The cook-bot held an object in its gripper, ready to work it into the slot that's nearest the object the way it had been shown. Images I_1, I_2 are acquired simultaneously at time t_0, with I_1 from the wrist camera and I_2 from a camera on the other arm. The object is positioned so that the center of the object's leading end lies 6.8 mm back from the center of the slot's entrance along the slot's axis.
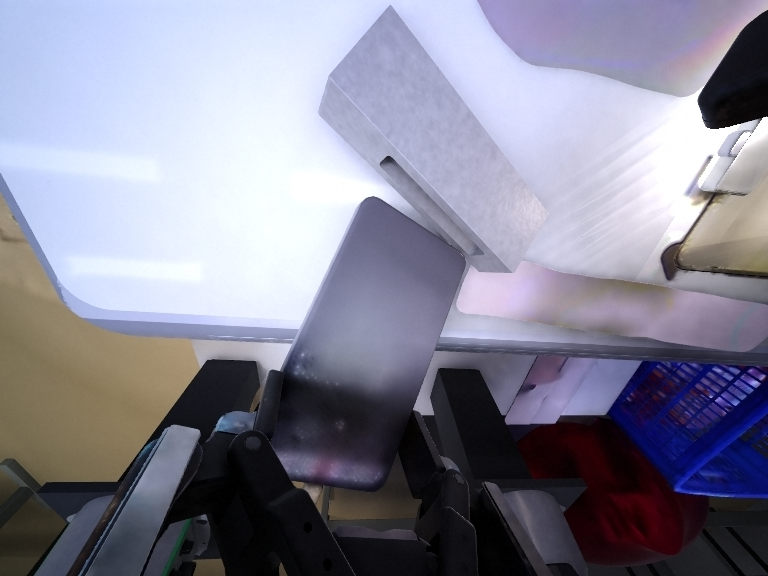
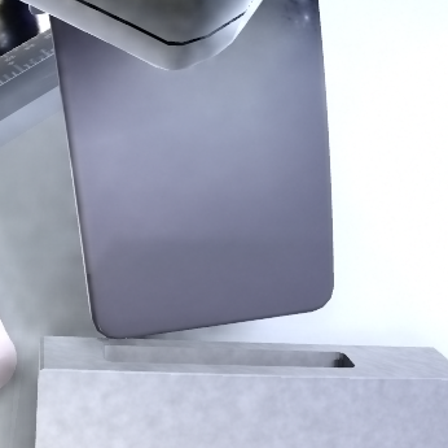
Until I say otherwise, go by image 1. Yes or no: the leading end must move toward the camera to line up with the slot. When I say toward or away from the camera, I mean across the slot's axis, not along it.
Yes
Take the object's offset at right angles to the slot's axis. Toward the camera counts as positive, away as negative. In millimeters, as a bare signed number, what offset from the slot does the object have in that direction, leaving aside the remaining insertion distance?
-15
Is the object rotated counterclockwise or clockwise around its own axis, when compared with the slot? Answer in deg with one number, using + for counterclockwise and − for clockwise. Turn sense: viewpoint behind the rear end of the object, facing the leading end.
1
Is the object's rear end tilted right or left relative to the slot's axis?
Right
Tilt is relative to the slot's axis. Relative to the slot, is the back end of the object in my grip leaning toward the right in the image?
Yes
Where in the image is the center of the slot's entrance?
(434, 212)
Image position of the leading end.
(418, 228)
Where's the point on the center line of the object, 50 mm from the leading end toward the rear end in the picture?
(388, 302)
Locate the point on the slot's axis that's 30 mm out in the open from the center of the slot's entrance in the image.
(406, 253)
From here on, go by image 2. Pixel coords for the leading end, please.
(214, 320)
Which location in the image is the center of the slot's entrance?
(230, 356)
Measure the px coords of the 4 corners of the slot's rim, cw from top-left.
(100, 344), (343, 351), (357, 368), (104, 361)
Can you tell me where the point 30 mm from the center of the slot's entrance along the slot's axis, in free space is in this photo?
(240, 262)
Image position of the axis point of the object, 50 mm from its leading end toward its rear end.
(202, 167)
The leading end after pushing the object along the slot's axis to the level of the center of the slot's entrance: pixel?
(212, 340)
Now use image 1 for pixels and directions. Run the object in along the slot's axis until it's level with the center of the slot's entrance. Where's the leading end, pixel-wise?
(424, 219)
